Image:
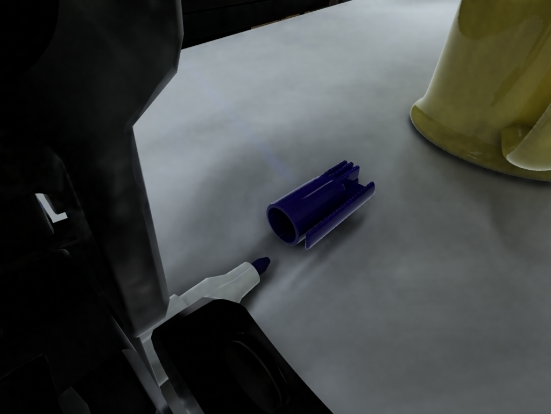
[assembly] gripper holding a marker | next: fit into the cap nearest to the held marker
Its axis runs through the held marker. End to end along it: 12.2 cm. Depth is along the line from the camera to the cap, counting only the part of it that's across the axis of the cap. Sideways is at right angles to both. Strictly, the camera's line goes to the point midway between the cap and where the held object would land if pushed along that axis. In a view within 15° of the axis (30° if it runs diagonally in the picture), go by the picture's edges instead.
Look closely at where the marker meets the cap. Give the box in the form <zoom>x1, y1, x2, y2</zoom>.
<zoom>180, 170, 320, 310</zoom>
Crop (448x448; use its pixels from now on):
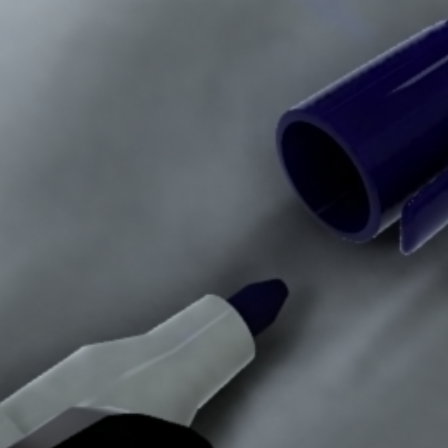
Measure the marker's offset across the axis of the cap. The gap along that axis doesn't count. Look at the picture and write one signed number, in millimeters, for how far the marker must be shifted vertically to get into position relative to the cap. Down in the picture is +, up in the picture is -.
-6 mm
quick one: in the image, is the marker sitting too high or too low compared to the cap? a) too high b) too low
b
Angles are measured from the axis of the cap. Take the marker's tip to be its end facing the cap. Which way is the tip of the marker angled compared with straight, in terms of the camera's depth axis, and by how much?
Away from the camera, 6°
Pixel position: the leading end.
[285, 284]
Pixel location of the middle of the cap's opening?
[323, 177]
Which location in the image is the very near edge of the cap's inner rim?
[349, 157]
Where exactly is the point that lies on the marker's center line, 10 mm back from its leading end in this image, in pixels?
[207, 343]
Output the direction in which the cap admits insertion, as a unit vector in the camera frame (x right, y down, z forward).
[0.74, -0.46, 0.50]
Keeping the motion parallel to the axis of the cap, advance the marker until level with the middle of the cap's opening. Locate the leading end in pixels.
[356, 231]
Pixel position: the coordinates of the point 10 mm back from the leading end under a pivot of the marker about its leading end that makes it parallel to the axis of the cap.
[203, 344]
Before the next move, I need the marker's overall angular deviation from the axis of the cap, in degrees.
6
